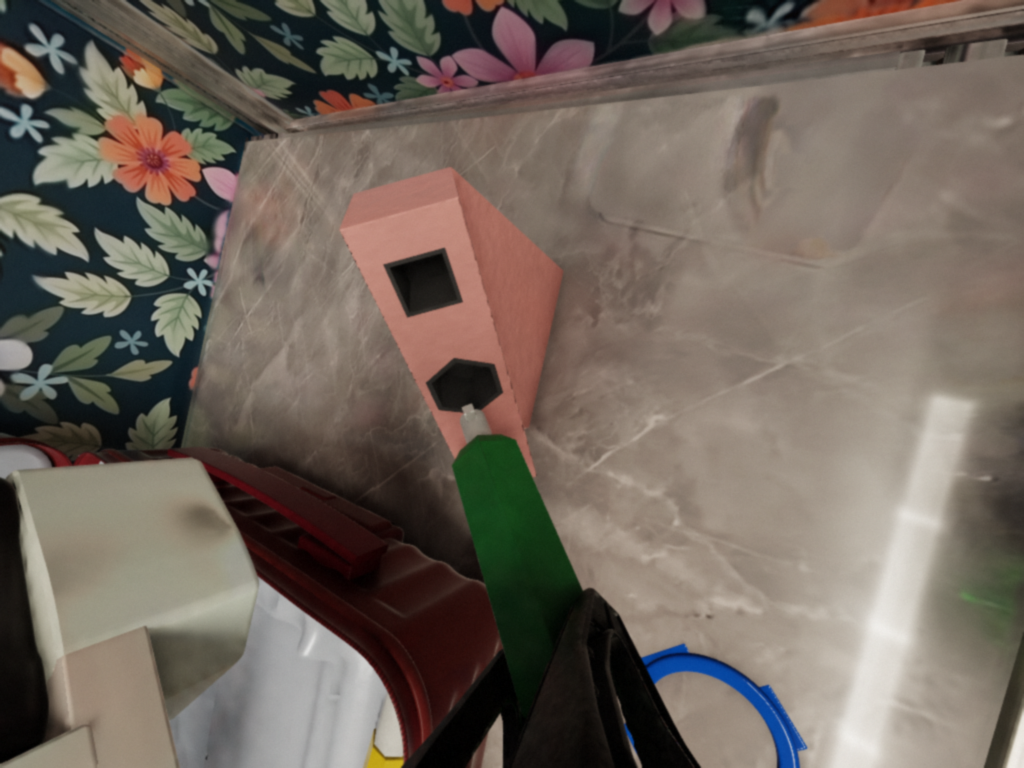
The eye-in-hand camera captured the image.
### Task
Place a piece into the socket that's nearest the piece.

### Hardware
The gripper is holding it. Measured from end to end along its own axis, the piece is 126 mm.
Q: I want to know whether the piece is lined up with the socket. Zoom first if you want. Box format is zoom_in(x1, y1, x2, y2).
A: zoom_in(260, 260, 680, 680)
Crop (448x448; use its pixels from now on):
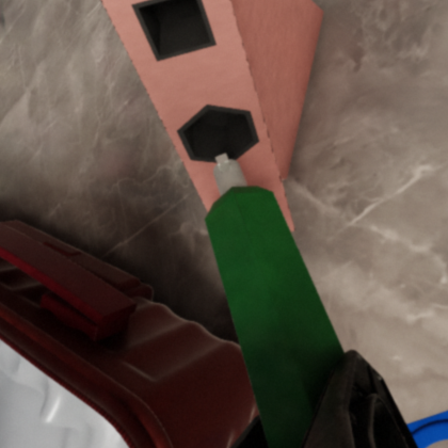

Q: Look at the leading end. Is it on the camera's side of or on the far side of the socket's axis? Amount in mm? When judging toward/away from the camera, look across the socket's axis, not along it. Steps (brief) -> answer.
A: Leading end at x=226, y=168, socket at x=219, y=136
Gap along the axis ≈ 11.7 mm
Pushed straight in, it lands at x=223, y=150
Its miss has a component of 14.4 px away from the camera
Scale that way ≈ 1.64 px/mm
Offset = 14.4 / 1.64 = 8.8 mm
=> Far side, 8.8 mm

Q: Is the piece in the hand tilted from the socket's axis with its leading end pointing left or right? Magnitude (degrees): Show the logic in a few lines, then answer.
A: Leading end at x=226, y=168
50 mm back along its center line: x=262, y=269
If it were straight, that would be at x=240, y=270
The difference has a component of 22.2 px right
At about 2.84 px/mm, that's 22.2 / 2.84 = 7.8 mm
Its rear end leans asin(7.8 / 50) = 9° that way, so its leading end points left
=> Left, 9°

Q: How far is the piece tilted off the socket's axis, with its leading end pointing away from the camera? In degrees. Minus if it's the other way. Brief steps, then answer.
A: Leading end at x=226, y=168
50 mm back along its center line: x=262, y=269
If it were straight, that would be at x=240, y=270
The difference has a component of 3.9 px away from the camera
At about 1.51 px/mm, that's 3.9 / 1.51 = 2.6 mm
Its rear end leans asin(2.6 / 50) = 3° that way, so its leading end points towards the camera
=> -3

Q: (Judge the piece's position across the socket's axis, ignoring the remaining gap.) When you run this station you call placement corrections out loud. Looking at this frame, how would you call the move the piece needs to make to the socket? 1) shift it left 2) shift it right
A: 1

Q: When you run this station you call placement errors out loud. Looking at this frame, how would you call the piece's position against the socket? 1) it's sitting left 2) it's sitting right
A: 2

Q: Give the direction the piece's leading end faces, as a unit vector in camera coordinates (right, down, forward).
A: [-0.33, -0.66, 0.68]

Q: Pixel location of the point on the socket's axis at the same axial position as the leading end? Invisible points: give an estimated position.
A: x=221, y=154
